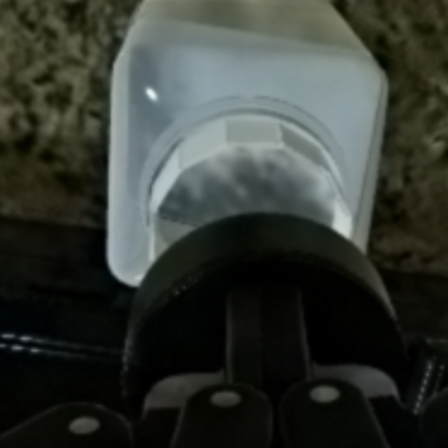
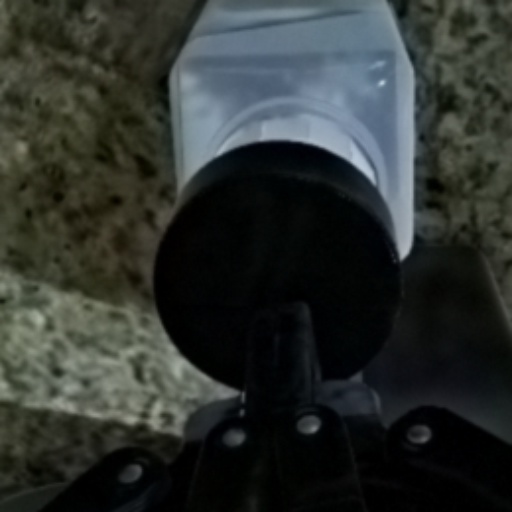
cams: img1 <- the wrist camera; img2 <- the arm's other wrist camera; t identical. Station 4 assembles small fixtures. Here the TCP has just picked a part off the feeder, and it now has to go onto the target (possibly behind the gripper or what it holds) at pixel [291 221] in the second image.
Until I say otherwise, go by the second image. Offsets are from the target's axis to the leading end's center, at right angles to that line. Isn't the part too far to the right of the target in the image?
No

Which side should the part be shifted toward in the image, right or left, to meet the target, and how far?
Right, 2 mm

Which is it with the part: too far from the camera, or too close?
Too close to the camera, 7 mm.
